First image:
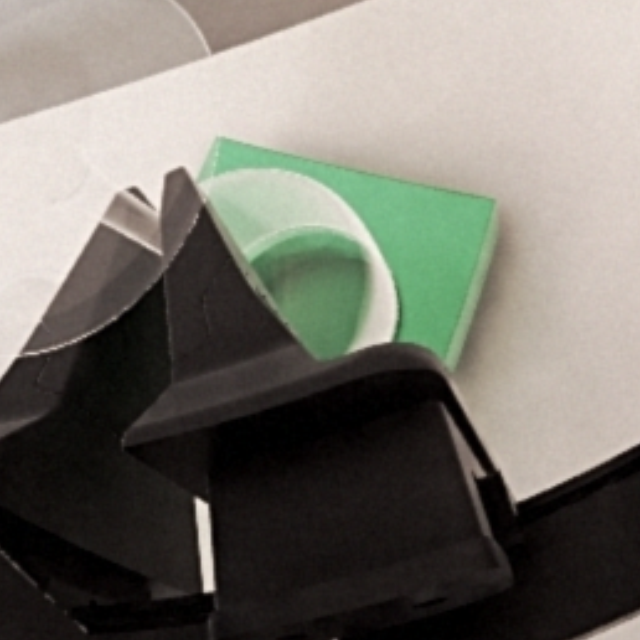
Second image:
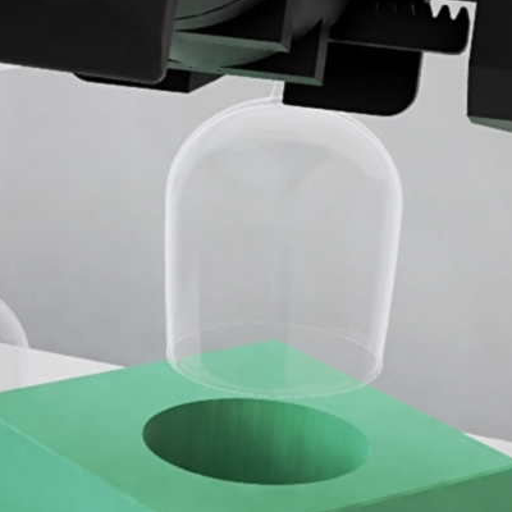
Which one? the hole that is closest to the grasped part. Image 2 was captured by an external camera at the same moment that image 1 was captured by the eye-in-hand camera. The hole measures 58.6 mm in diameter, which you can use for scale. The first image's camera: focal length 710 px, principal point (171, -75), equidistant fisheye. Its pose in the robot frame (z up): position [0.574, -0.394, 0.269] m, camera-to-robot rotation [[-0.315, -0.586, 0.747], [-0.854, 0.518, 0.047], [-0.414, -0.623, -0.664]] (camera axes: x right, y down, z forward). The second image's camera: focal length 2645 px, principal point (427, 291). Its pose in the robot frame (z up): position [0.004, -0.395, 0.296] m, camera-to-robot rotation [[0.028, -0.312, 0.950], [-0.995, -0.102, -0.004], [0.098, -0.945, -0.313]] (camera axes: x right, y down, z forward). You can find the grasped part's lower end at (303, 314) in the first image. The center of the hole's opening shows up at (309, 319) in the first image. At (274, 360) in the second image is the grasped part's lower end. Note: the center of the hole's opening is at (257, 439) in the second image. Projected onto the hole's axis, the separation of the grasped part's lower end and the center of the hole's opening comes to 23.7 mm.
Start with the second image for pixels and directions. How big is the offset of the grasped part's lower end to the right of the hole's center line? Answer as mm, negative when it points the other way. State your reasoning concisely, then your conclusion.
Leading end at (274, 360), hole at (257, 439)
Gap along the axis ≈ 23.7 mm
Pushed straight in, it lands at (267, 447)
Its miss has a component of 10.6 px to the right
Scale that way ≈ 3.92 px/mm
Offset = 10.6 / 3.92 = 2.7 mm
=> 2.7
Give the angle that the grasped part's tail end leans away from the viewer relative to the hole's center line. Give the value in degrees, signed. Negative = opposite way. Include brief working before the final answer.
Leading end at (274, 360)
50 mm back along its center line: (287, 169)
If it were straight, that would be at (290, 169)
The difference has a component of 0.3 px toward the viewer
At about 1.12 px/mm, that's 0.3 / 1.12 = 0.3 mm
Its tail end leans asin(0.3 / 50) = 0° that way
=> 0
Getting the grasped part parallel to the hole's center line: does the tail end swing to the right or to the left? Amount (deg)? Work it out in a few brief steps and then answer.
Leading end at (274, 360)
50 mm back along its center line: (287, 169)
If it were straight, that would be at (290, 169)
The difference has a component of 3.4 px to the left
At about 4.08 px/mm, that's 3.4 / 4.08 = 0.8 mm
Its tail end leans asin(0.8 / 50) = 1° that way, so its leading end points to the right
=> 1° right
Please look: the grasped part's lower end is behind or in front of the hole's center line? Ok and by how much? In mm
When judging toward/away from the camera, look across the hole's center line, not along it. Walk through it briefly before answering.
The second image: leading end at (274, 360), hole at (257, 439)
The first image: leading end at (303, 314), hole at (309, 319)
Let g be the gap along the axis, d the offset away from the second image's camera, and s the offset to the right in the second image
s ≈ 2.7 mm
In the second image it looks 20.3 mm out along the axis: 0.93 g + 0.37 d = 20.3
In the first image it looks 2.1 mm out along the axis: 0.3 g + 0.85 d - 0.44 s = 2.1
Solving: g = 23.6 mm, d = -4.5 mm
=> 4.5 mm in front
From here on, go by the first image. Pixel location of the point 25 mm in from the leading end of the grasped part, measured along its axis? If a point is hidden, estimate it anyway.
(277, 300)
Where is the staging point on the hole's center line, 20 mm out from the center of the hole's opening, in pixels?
(291, 309)
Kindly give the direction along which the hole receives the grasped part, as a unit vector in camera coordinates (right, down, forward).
[0.41, 0.62, 0.66]
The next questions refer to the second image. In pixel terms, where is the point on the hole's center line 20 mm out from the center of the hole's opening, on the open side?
(263, 366)
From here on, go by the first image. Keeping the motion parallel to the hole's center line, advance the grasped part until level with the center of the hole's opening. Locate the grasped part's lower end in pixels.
(323, 326)
